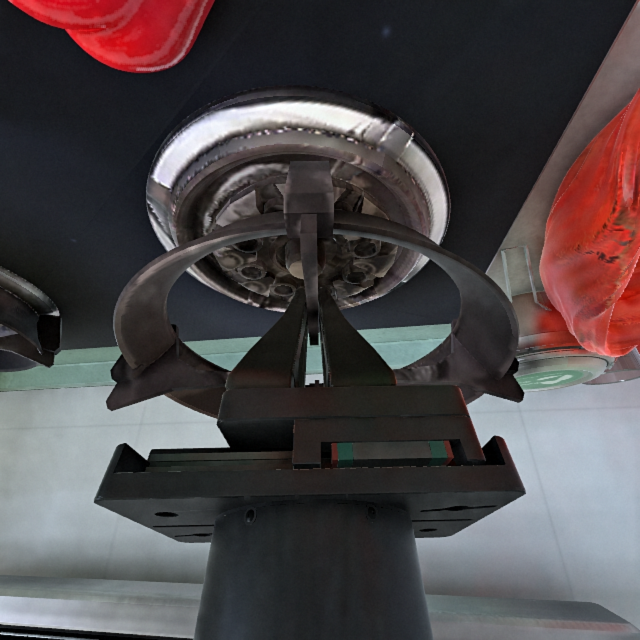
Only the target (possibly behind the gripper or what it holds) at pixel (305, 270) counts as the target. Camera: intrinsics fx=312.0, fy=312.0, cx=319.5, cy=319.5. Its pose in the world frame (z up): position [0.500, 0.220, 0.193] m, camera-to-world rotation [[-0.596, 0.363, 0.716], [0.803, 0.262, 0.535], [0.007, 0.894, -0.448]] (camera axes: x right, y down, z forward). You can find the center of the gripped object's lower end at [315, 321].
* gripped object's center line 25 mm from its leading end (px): [315, 351]
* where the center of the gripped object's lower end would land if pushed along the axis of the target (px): [315, 272]
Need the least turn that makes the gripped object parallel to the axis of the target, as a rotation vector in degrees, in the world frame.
[-4, 7, 0]
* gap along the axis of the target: 44.6 mm
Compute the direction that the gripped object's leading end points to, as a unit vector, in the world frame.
[0.12, 0.07, -0.99]
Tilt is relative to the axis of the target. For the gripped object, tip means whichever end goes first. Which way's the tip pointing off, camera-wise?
Away from the camera.
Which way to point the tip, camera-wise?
Toward the camera.
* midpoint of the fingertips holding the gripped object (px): [313, 295]
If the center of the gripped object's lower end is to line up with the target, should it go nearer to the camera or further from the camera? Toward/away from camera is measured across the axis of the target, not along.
nearer
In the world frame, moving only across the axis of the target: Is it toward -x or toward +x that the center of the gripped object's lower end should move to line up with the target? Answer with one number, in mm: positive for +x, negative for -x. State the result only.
2.3
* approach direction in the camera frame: [-0.01, -0.89, 0.45]
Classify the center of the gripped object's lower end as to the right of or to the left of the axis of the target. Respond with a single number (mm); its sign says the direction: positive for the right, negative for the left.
7.7
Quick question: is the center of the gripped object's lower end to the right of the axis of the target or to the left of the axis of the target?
right
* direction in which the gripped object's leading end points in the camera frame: [-0.02, -0.82, 0.57]
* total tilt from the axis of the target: 8.0°
